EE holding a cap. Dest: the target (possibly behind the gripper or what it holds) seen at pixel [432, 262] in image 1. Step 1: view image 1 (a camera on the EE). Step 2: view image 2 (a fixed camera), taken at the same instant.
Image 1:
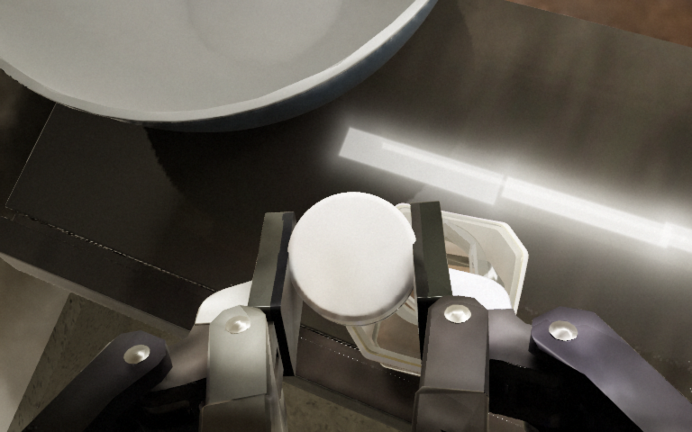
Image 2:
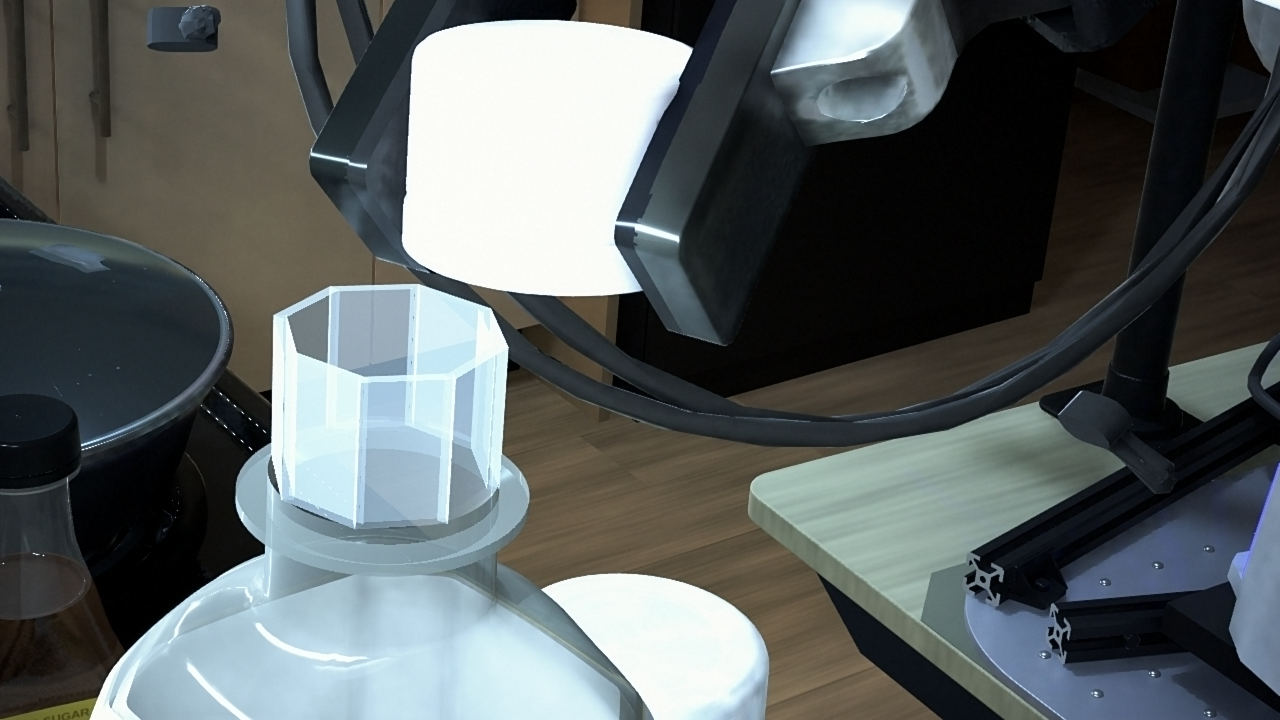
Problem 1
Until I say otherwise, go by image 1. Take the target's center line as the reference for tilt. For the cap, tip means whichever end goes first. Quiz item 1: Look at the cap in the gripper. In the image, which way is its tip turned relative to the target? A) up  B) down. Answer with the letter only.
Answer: A

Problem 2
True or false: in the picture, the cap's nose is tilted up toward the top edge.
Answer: True

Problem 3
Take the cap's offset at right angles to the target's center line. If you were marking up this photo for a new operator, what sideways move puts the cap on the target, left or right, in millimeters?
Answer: Right, 19.1 mm

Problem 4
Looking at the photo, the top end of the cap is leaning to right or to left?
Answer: right

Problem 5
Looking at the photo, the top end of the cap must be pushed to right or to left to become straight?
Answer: left

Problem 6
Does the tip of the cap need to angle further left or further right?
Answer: Further right

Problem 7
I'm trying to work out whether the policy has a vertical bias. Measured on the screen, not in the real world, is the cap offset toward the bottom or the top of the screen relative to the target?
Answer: Bottom
